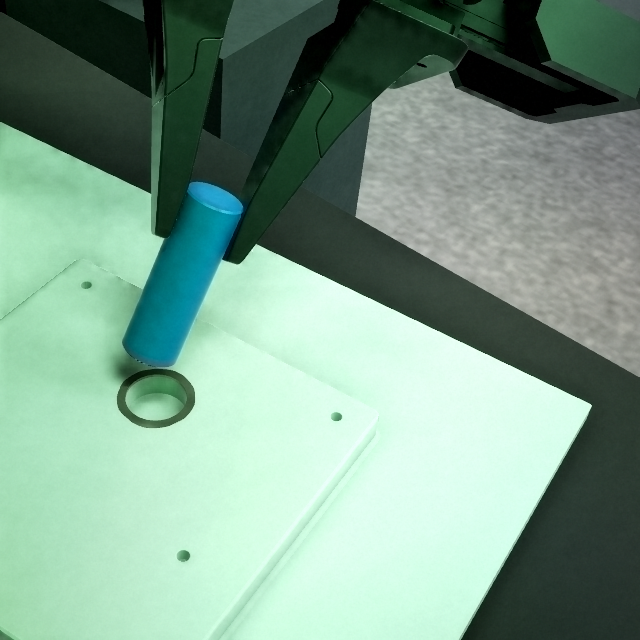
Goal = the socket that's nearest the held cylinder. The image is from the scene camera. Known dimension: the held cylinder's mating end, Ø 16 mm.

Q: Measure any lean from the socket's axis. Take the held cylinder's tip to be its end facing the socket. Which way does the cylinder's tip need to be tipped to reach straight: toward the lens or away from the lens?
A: Away from the lens, by 15°.
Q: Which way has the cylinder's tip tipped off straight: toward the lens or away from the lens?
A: Toward the lens, by 15°.
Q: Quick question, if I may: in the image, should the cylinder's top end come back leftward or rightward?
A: It should come back 21° leftward.
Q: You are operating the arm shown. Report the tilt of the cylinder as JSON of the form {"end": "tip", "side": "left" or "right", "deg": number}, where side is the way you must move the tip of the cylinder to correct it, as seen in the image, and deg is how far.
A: {"end": "tip", "side": "right", "deg": 21}
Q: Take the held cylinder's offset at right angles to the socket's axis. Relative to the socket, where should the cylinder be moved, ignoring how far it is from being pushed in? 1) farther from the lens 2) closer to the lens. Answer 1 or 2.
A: 2
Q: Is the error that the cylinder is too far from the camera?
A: Yes
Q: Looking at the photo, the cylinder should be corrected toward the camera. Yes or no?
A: Yes
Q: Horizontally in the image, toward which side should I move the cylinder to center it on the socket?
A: The right.
